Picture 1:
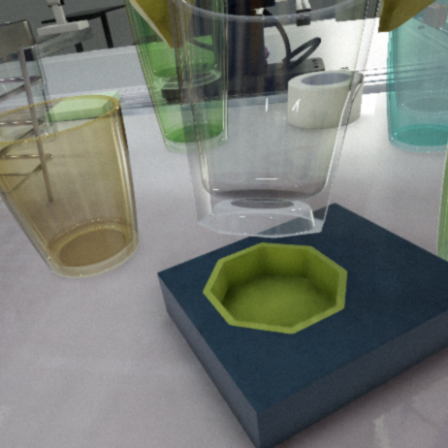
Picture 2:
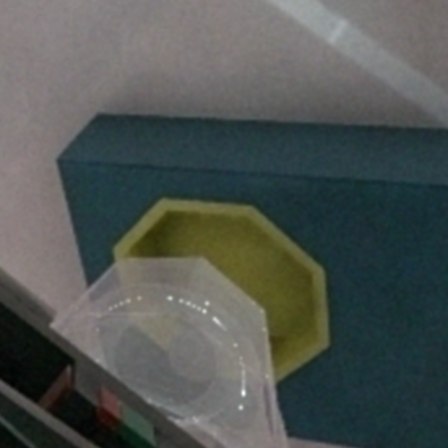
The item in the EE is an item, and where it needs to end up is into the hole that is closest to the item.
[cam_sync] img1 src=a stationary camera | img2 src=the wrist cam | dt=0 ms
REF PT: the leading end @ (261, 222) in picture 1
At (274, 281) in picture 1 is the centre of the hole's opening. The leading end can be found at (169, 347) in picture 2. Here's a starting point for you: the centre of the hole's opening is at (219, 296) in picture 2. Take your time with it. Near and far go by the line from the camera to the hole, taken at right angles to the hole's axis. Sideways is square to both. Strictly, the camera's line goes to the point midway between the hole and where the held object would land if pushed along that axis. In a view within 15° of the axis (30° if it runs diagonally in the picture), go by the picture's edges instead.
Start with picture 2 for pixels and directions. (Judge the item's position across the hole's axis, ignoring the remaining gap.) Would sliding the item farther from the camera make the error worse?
No
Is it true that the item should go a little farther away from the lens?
Yes
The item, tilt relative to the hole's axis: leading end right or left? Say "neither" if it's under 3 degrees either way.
left
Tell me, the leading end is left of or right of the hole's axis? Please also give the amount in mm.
left, 4.2 mm
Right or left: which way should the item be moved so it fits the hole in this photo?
right
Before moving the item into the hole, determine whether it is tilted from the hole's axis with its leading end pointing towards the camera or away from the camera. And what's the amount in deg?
away, 19 degrees
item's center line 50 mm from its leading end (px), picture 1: (268, 70)
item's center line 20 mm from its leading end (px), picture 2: (154, 390)
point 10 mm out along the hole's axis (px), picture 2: (205, 321)
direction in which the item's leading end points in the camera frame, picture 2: [0.15, -0.43, 0.89]
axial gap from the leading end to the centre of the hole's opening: 26.1 mm
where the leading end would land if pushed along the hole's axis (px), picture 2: (209, 280)
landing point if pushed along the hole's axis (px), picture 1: (263, 277)
